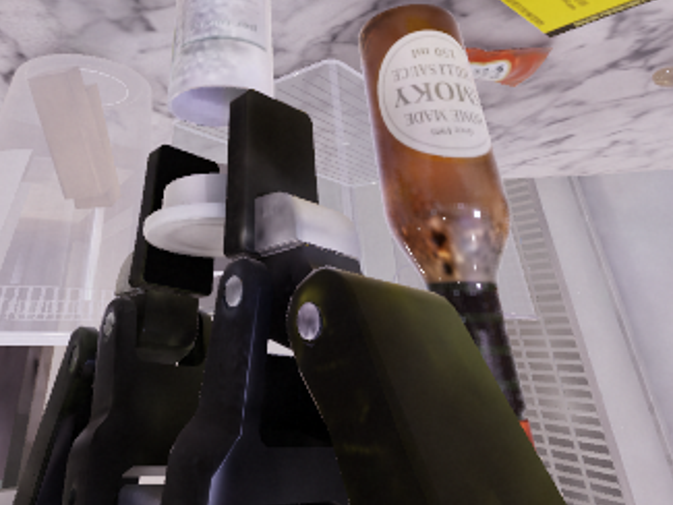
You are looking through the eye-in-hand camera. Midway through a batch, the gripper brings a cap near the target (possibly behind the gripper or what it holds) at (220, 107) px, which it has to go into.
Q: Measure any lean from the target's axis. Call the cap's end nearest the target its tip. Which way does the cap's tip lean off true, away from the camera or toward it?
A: Away
